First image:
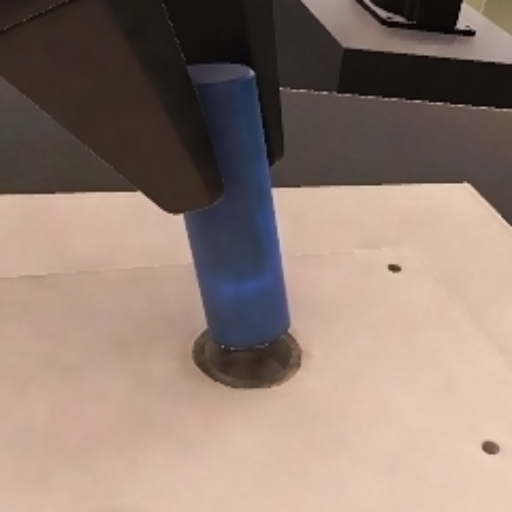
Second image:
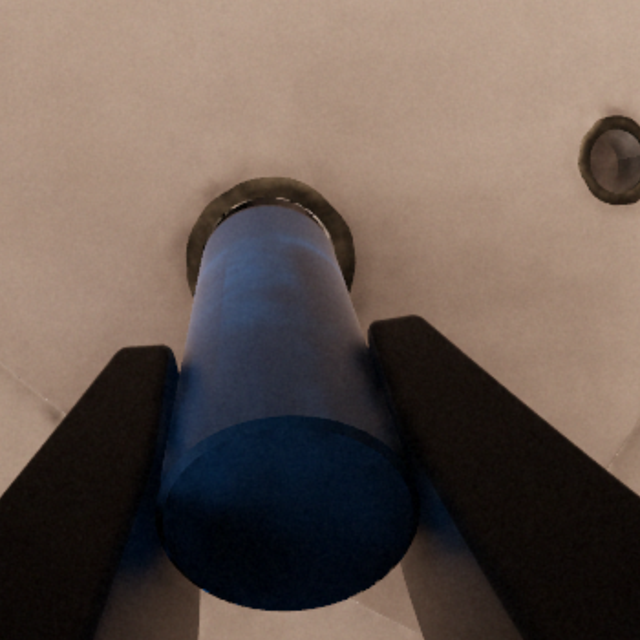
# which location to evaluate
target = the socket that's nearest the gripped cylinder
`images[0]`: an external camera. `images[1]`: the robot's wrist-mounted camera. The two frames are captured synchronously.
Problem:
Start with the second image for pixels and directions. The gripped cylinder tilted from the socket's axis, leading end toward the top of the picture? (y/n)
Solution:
Yes

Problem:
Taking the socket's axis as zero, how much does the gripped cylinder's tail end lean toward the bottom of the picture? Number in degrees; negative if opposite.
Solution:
15

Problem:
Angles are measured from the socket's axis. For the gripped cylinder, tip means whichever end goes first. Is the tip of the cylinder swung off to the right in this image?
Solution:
No.

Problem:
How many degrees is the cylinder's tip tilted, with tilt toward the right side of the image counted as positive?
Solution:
-2°
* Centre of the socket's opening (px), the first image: (249,351)
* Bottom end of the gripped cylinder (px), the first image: (250,328)
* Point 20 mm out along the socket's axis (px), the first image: (257,270)
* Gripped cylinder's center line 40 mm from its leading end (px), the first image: (213,128)
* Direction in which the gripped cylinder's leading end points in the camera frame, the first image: [0.02, 0.85, 0.53]
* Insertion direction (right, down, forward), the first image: [-0.23, 0.78, 0.59]
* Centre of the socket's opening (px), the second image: (268,263)
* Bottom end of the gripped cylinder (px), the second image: (268,267)
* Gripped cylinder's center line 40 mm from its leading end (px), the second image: (282,451)
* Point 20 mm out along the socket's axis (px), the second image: (267,276)
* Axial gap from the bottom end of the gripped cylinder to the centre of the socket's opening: 6 mm
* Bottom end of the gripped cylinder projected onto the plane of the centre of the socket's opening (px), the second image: (269,264)
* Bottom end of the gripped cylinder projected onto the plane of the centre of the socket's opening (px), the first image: (248,351)

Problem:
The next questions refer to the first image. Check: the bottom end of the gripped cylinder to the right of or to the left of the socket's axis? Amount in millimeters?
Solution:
0 mm
